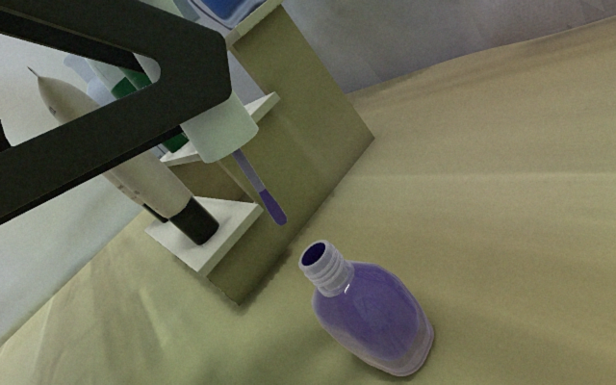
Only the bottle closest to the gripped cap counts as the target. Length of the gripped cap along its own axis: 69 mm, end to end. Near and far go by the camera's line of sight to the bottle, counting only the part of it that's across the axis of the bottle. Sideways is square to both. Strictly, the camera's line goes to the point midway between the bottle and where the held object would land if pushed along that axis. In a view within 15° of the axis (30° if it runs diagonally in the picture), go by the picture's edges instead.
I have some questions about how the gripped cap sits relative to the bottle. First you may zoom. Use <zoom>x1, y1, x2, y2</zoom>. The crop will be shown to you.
<zoom>200, 140, 390, 330</zoom>
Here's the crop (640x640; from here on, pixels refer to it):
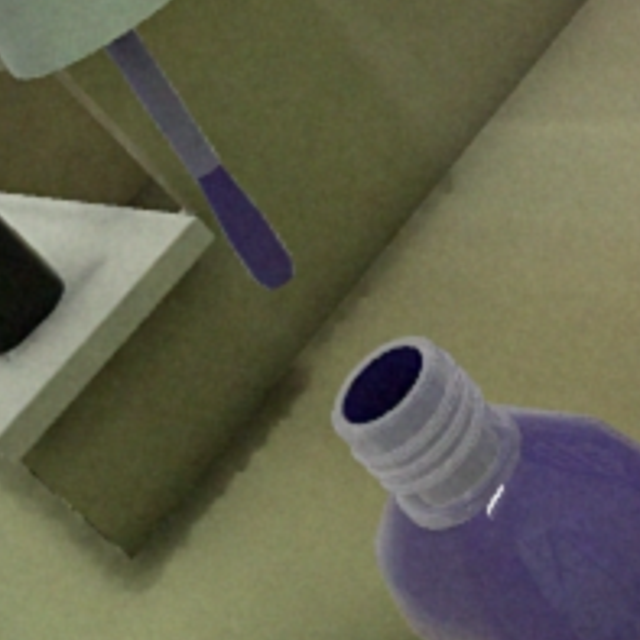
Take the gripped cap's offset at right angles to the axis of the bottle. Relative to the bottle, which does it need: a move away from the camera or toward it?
toward
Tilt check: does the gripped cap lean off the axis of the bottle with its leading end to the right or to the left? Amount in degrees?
9° left
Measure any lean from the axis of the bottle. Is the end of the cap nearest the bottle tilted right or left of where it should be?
left
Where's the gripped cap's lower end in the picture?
(280, 279)
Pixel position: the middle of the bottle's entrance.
(381, 383)
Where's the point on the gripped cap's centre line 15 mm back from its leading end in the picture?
(190, 145)
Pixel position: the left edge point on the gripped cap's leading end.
(262, 292)
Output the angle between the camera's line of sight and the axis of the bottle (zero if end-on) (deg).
60
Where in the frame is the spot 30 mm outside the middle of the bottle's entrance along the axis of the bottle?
(164, 154)
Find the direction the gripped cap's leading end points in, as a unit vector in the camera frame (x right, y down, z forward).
[0.48, 0.79, 0.38]
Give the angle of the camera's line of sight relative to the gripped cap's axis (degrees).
66
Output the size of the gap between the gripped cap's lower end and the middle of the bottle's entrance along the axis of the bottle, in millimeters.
13.8
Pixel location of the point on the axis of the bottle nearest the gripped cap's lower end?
(287, 284)
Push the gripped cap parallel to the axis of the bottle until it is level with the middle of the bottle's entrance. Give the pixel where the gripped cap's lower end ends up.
(373, 377)
